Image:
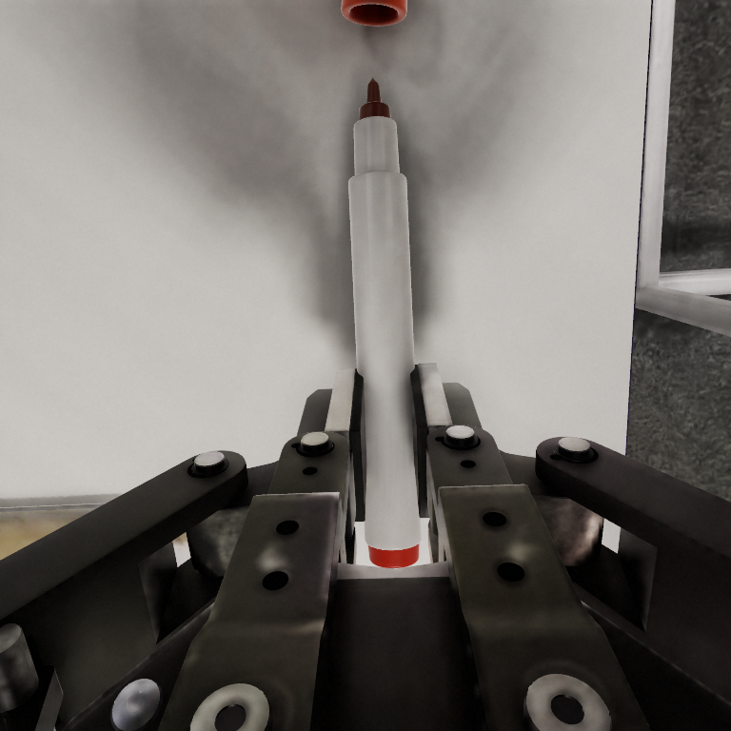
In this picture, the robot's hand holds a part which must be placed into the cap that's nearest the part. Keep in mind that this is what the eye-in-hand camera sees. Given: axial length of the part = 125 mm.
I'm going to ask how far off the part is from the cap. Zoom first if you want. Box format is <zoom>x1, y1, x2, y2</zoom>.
<zoom>250, 0, 480, 230</zoom>
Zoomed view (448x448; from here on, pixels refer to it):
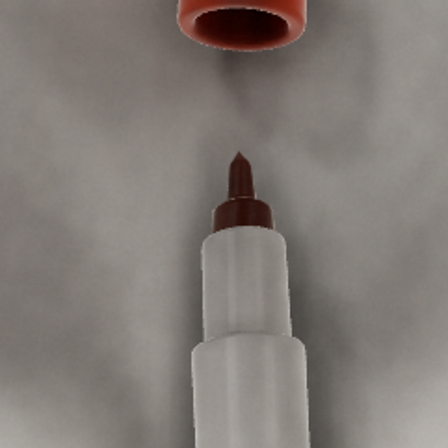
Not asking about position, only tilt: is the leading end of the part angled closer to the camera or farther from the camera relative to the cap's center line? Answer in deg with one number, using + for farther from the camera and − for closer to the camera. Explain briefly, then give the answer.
If it were straight, the part would be seen about 76° from end-on
It's seen about 63° from end-on
Its tail end leans 76 - 63 = 13° closer to the camera, so its leading end points farther from the camera
Answer: 13
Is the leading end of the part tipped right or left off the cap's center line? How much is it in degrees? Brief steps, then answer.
Leading end at (239, 150)
30 mm back along its center line: (249, 379)
If it were straight, that would be at (229, 388)
The difference has a component of 18.7 px right
At about 7.39 px/mm, that's 18.7 / 7.39 = 2.5 mm
Its tail end leans asin(2.5 / 30) = 5° that way, so its leading end points left
Answer: 5° left
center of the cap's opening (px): (241, 28)
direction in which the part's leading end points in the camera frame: [-0.05, -1.00, -0.03]
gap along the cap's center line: 14.3 mm
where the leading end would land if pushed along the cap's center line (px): (244, 27)
